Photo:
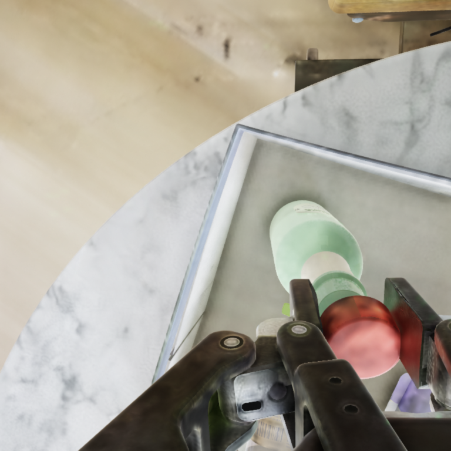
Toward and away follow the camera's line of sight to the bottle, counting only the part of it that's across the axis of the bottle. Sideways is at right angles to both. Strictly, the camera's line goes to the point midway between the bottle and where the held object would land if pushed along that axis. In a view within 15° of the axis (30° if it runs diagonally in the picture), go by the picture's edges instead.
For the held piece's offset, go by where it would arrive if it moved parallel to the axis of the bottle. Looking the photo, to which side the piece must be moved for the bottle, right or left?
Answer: Left

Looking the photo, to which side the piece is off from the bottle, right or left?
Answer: Right

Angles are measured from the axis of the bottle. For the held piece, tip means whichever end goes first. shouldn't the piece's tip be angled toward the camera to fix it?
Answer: no

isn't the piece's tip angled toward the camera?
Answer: yes

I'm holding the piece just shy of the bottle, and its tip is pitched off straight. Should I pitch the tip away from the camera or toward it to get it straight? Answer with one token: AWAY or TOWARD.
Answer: AWAY
